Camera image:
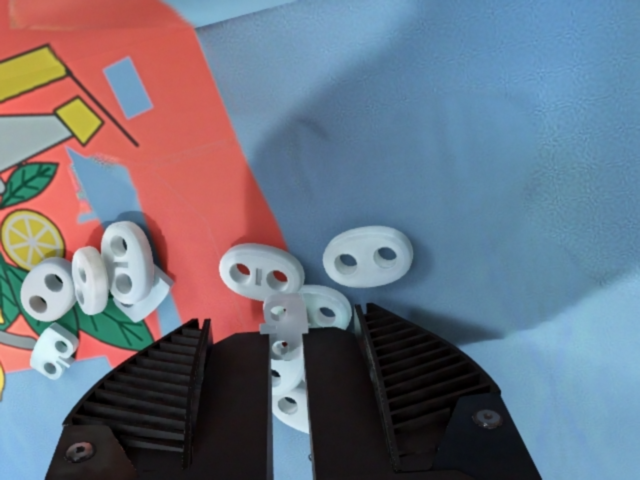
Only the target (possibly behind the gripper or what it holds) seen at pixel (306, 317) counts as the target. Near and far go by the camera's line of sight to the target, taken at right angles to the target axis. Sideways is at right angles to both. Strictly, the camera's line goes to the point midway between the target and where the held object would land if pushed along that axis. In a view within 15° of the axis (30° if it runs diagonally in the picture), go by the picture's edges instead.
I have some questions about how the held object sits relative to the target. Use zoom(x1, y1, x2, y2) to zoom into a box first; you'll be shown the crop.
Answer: zoom(190, 230, 390, 430)
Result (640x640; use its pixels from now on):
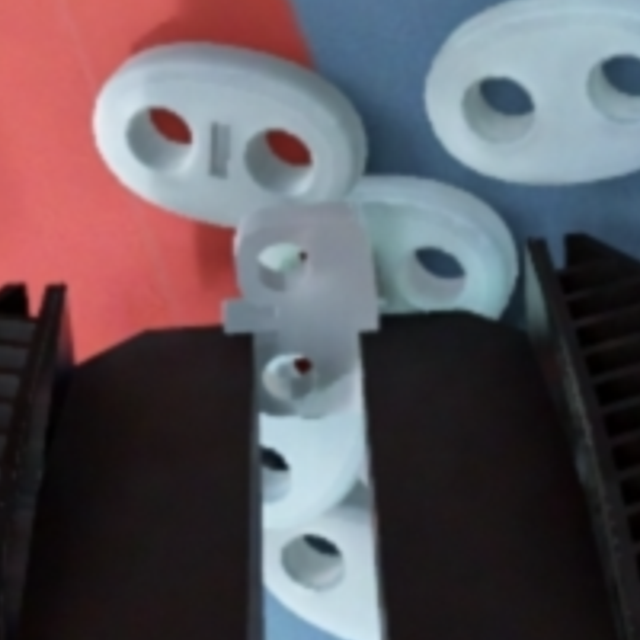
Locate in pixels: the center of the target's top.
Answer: (372, 279)
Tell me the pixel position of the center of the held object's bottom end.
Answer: (300, 301)
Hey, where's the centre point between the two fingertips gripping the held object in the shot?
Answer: (308, 373)
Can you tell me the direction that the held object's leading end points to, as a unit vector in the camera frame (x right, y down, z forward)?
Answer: [-0.07, -0.42, 0.91]
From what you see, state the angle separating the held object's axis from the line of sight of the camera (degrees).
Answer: 32°
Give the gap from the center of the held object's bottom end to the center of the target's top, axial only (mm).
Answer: 4.5 mm
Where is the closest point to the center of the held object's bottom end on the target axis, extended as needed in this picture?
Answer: (357, 307)
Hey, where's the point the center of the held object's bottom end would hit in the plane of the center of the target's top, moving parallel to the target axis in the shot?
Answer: (316, 273)
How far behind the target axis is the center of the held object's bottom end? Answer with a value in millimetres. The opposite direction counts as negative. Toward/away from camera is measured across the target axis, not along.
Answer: 2.1
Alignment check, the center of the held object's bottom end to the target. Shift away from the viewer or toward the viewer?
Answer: Toward
